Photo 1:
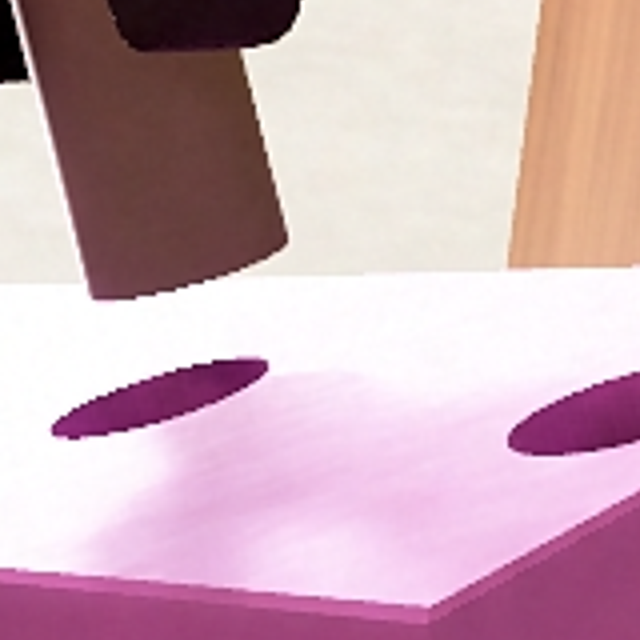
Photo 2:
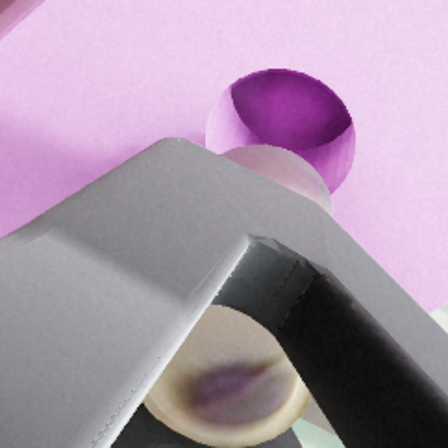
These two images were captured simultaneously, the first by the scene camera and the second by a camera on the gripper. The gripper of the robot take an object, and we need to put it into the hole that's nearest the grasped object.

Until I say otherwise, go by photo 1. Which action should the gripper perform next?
Shift the object 4 mm left and 1 mm away from the camera. Then guide it straight in.

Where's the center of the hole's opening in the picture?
[160, 397]

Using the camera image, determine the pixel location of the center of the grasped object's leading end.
[189, 270]

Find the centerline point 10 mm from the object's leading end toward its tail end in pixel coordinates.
[150, 118]

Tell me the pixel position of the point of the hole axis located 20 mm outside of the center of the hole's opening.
[79, 94]

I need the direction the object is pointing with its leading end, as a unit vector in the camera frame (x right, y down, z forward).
[0.25, 0.97, 0.00]

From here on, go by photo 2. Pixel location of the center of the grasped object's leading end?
[260, 210]

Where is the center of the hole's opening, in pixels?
[280, 141]

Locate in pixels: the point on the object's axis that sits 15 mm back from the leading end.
[241, 291]

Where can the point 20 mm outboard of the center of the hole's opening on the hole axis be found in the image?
[253, 231]

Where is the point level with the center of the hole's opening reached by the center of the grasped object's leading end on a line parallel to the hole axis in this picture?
[270, 178]

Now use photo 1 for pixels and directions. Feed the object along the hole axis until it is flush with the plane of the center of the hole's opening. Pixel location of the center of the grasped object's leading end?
[219, 383]
